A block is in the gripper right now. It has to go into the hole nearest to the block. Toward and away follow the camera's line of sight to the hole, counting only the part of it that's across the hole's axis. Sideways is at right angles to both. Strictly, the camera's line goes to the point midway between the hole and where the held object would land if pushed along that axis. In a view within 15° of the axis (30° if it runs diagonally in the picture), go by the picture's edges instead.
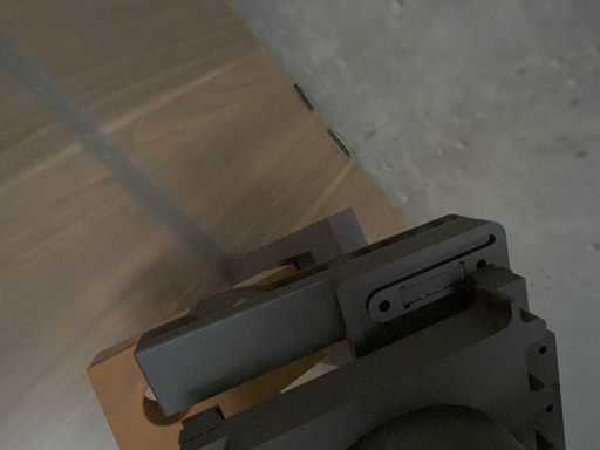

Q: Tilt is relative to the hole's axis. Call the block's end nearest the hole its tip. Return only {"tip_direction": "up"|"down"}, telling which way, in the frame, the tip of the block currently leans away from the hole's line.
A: {"tip_direction": "down"}

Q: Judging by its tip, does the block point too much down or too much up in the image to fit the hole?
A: down

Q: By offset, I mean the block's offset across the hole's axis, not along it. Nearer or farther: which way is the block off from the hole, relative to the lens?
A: Farther

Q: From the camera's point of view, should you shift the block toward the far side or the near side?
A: The near side

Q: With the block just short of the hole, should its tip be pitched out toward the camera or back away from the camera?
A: Back away from the camera

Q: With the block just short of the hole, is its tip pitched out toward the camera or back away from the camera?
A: Out toward the camera
